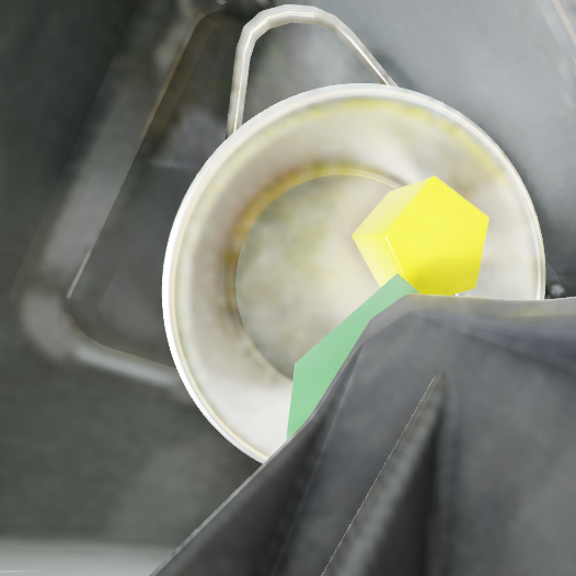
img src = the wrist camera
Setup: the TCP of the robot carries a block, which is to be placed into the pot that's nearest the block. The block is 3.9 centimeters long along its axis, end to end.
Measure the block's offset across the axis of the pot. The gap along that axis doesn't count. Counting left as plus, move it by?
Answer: -11.4 mm
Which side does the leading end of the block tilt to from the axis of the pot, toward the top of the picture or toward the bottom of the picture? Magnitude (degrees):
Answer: 5° up
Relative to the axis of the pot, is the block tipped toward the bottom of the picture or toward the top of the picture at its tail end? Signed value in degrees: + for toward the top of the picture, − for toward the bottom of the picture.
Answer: -5
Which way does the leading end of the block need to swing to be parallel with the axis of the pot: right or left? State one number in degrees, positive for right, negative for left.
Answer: -8
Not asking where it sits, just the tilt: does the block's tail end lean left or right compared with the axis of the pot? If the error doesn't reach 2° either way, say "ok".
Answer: Left
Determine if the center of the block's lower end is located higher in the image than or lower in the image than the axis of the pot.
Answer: Lower
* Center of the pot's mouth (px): (405, 324)
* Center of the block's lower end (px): (375, 348)
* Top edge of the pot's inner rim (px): (400, 99)
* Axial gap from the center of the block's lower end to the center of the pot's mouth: 4.2 mm
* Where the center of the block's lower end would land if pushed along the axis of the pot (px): (371, 344)
